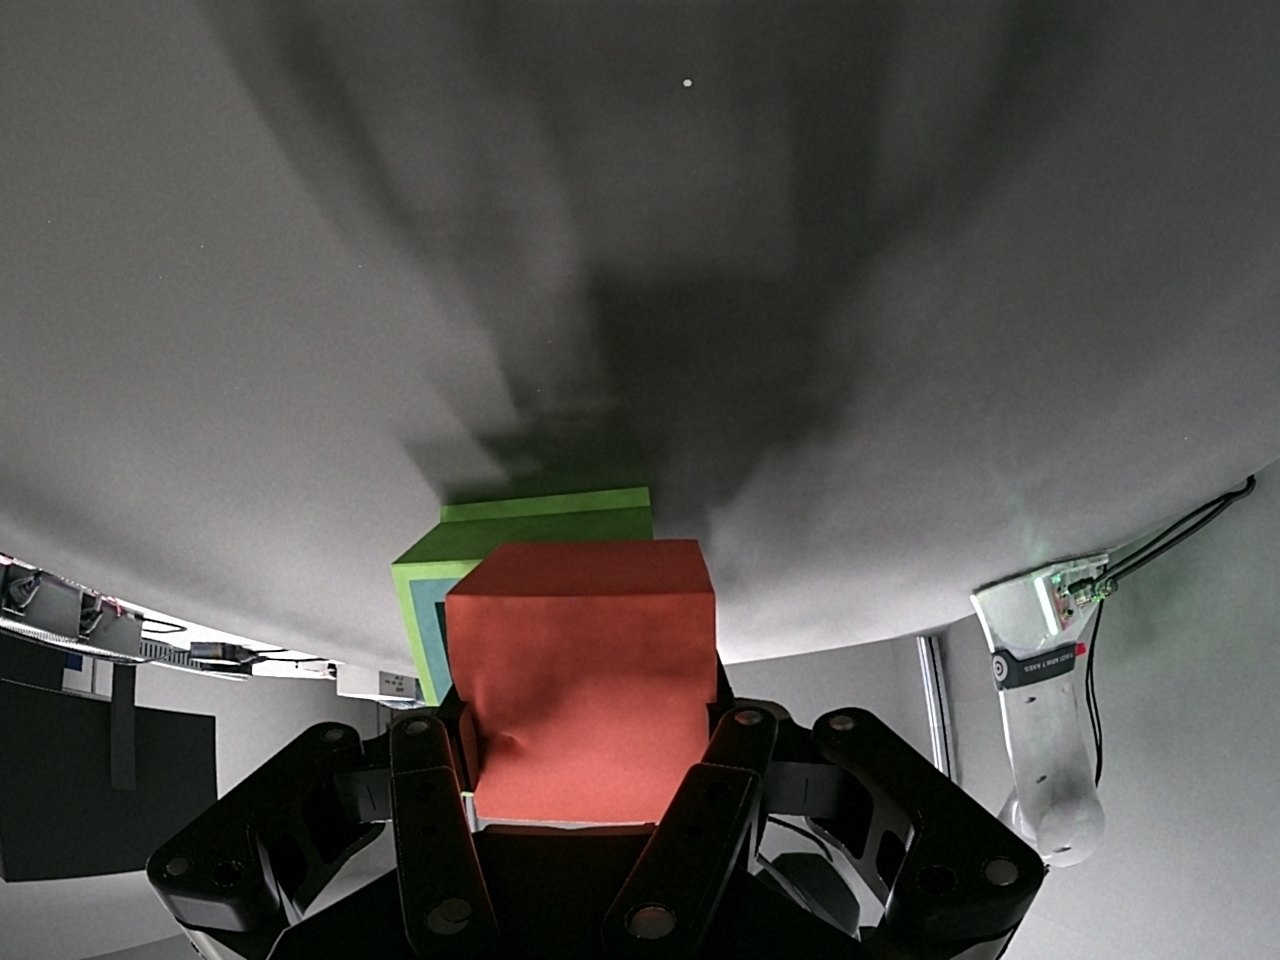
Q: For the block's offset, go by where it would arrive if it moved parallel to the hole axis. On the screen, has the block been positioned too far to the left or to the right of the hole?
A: It has been positioned too far to the right.

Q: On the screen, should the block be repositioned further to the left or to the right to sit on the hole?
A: It should be repositioned further to the left.

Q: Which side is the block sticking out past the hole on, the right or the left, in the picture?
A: right

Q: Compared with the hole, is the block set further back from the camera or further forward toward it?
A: Further forward

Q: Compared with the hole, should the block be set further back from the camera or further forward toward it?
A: Further back

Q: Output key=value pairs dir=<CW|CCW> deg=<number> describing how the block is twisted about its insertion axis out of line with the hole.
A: dir=CW deg=3

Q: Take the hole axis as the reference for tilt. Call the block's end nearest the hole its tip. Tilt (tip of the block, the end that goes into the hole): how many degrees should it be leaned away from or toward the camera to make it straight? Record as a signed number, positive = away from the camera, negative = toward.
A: -5°
